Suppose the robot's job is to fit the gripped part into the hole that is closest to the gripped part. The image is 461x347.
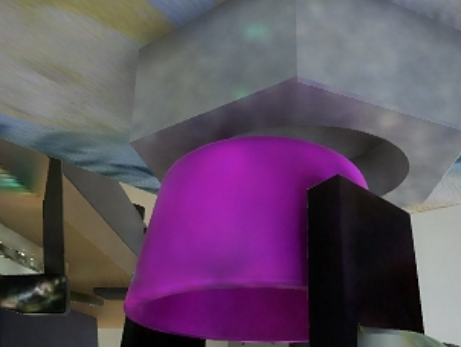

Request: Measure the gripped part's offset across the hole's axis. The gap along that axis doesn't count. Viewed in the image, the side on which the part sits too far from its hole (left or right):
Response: Left
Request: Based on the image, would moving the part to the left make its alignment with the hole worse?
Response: Yes
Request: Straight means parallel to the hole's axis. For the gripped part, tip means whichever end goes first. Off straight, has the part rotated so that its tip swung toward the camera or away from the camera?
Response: Away from the camera
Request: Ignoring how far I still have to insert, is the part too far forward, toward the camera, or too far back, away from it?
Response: It's too far forward.
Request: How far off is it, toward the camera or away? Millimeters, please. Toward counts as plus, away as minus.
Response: +13.0 mm
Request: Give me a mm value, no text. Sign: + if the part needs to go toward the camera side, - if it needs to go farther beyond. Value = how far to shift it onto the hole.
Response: -13.0
